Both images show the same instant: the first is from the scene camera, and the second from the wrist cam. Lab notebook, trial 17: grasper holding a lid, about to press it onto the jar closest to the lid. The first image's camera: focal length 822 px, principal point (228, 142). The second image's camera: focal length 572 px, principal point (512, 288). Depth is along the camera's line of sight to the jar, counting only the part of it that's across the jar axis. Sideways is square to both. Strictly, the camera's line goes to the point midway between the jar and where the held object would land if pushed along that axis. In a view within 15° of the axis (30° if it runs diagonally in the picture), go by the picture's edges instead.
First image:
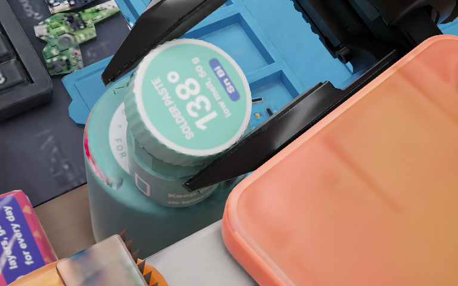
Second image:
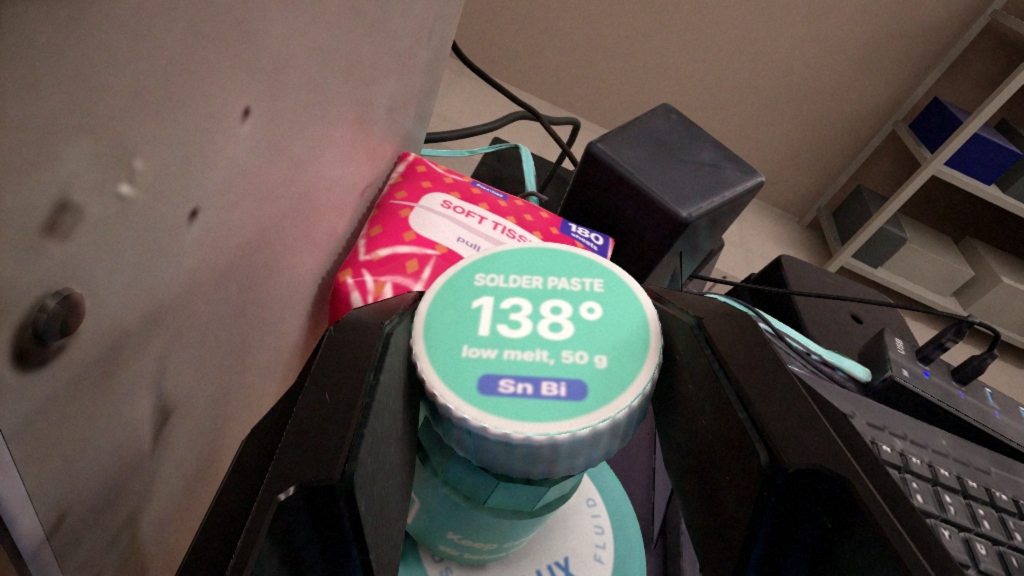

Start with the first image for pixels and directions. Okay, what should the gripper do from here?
Tilt the lid's back end 17° left and 13° farther from the camera, pivoting on its bottom. Then slide it straight on.
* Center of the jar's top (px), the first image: (180, 120)
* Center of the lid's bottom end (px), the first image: (182, 107)
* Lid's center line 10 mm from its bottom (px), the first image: (192, 98)
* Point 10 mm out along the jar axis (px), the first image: (181, 104)
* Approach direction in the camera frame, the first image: [-0.10, 0.49, 0.86]
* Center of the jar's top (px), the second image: (518, 400)
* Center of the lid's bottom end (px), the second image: (534, 370)
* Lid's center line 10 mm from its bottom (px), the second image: (535, 332)
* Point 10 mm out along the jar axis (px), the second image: (540, 365)
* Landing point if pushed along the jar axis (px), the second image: (516, 399)
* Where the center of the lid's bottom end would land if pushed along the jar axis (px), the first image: (181, 121)
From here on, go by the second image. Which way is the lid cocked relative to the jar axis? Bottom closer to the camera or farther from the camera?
Farther
